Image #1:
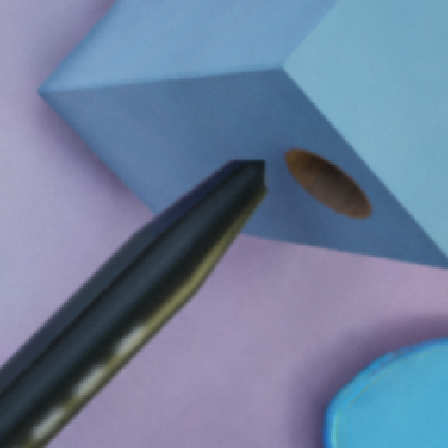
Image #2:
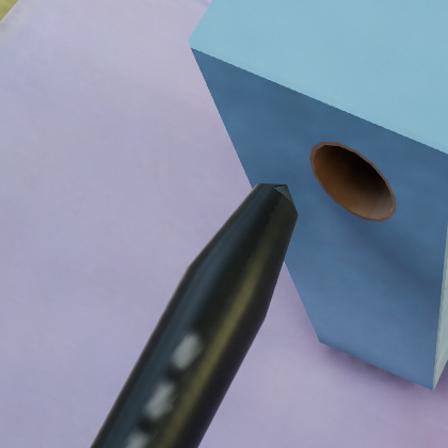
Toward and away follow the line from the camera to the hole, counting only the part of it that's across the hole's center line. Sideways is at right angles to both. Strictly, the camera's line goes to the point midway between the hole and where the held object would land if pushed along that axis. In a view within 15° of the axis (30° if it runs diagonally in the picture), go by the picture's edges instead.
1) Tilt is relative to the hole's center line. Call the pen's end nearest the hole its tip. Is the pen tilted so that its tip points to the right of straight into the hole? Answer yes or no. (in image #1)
yes
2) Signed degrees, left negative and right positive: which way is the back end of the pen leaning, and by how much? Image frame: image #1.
-3.1°
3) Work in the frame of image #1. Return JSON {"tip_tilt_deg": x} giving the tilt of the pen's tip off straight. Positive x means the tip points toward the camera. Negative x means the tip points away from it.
{"tip_tilt_deg": 2.3}
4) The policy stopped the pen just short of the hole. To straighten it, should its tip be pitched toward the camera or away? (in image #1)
Its tip should be pitched away from the camera.
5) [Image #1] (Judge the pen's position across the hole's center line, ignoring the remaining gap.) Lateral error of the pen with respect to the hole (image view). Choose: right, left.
Left
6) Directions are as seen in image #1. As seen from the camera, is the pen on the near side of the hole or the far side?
near
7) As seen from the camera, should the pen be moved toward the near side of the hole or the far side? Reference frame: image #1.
far
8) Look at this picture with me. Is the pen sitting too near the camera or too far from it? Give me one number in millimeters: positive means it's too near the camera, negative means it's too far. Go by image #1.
+3 mm
